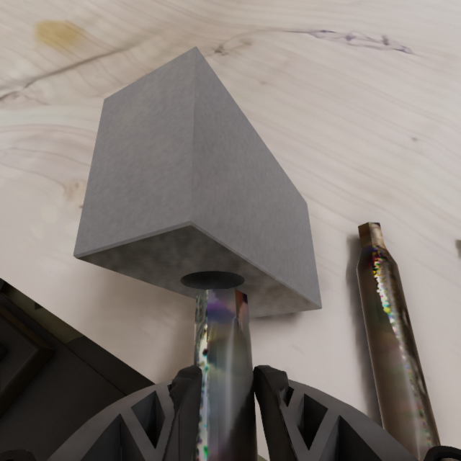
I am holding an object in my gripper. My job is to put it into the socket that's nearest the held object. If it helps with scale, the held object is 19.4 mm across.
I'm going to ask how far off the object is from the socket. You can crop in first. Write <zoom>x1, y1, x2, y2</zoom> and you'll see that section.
<zoom>110, 190, 370, 450</zoom>
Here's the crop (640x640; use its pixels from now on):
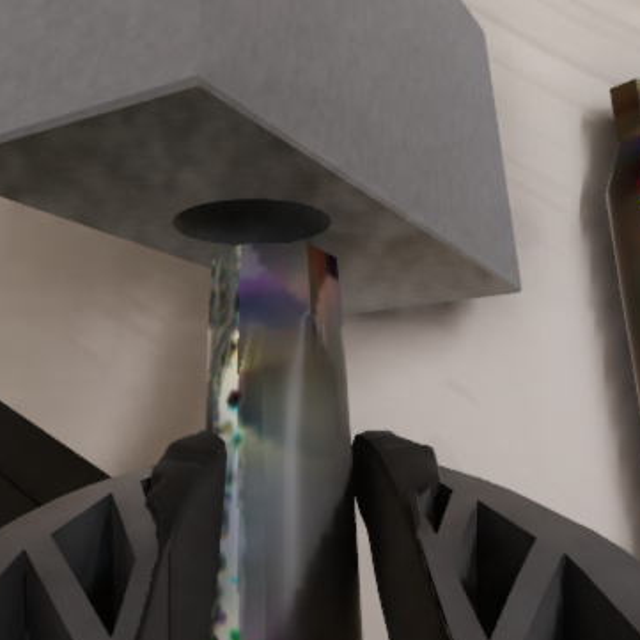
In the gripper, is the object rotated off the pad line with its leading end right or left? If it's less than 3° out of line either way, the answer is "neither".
neither
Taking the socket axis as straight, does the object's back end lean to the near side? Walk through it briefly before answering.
If it were straight, the object would be seen about 76° from end-on
It's seen about 74° from end-on
Its back end leans 76 - 74 = 2° to the near side, so its leading end points to the far side
Final answer: Yes
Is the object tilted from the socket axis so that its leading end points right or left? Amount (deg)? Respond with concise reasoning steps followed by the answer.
Leading end at (274, 259)
30 mm back along its center line: (279, 486)
If it were straight, that would be at (277, 487)
The difference has a component of 2.5 px right
At about 7.71 px/mm, that's 2.5 / 7.71 = 0.3 mm
Its back end leans asin(0.3 / 30) = 1° that way, so its leading end points left
Final answer: 1° left
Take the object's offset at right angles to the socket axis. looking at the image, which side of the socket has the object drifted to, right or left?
right
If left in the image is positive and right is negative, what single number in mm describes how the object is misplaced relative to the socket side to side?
-3.1 mm
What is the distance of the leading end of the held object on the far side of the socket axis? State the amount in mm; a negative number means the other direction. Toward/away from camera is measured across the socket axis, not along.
9.3
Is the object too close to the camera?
No.
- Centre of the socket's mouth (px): (252, 224)
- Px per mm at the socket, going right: 7.3
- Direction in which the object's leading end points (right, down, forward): [-0.04, -0.89, 0.46]
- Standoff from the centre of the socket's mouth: 2.6 mm
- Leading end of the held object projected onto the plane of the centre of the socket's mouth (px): (274, 242)
